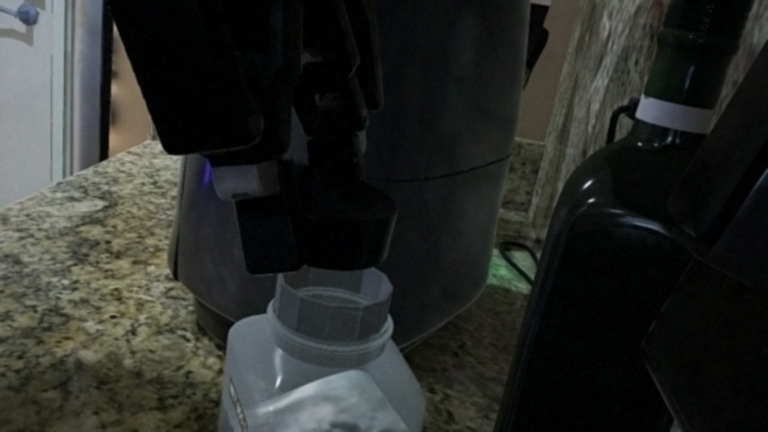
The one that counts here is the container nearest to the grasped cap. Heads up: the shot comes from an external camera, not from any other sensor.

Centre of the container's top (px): (336, 278)
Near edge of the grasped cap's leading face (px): (309, 267)
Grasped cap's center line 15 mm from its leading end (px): (324, 200)
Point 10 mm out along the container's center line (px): (339, 257)
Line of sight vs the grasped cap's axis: 67°
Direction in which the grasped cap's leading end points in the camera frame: [-0.25, 0.91, 0.33]
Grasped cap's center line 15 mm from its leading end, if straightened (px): (321, 199)
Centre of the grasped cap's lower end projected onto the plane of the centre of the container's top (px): (306, 301)

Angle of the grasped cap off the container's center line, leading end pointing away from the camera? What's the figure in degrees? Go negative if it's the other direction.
1

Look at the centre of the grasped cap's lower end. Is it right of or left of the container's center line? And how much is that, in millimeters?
Left, 11 mm

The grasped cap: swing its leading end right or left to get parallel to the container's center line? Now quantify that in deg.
Right, 5°

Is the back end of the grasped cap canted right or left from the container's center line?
Right

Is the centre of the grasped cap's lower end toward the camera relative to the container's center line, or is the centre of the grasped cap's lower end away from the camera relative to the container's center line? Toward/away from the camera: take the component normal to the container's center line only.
Toward

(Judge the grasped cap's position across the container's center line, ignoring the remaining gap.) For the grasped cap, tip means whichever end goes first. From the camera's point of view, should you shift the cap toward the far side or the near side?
The far side
